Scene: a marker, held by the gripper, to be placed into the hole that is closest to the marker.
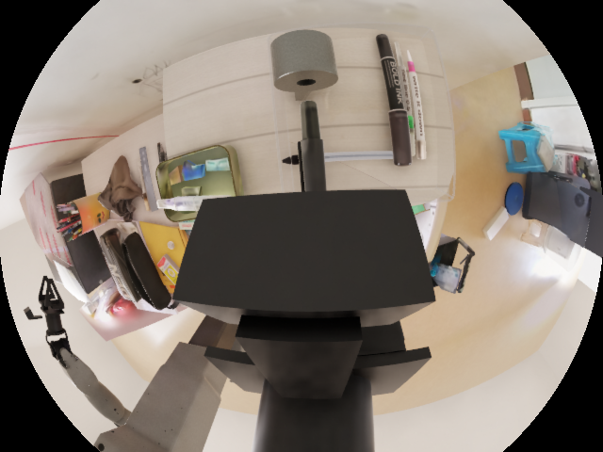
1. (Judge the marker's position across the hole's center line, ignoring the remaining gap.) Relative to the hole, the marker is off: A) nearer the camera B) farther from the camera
B

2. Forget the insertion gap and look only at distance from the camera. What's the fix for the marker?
Move it toward the camera.

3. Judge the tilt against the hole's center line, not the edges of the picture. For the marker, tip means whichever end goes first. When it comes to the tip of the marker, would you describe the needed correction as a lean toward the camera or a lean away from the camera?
Toward
